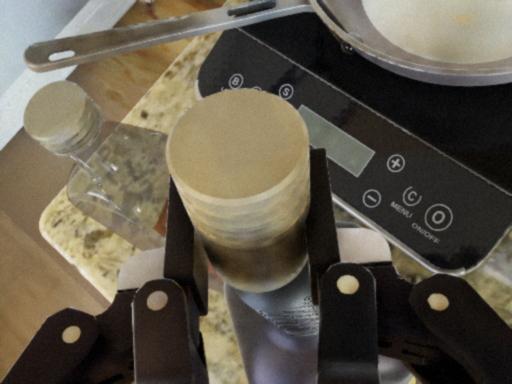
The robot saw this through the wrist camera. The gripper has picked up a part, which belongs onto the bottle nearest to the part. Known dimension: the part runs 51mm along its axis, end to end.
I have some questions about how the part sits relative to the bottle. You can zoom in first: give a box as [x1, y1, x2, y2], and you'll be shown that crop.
[90, 80, 390, 380]
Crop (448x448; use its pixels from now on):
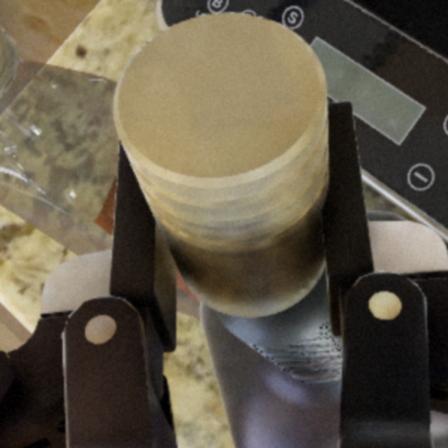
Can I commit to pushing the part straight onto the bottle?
Not yet. Tilt the part's upper end 8.6° to the left and 8.0° toward the bottom of the picture, pivoting on its lower end. Move the part 2.2 mm toward the bottom of the picture. Then push it straight on.
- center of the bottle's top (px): (273, 278)
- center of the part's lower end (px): (252, 245)
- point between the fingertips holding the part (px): (241, 147)
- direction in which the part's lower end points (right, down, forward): [0.10, 0.52, 0.85]
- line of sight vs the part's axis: 26.2°
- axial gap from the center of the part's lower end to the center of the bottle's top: 16.9 mm
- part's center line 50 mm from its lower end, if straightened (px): (165, 141)
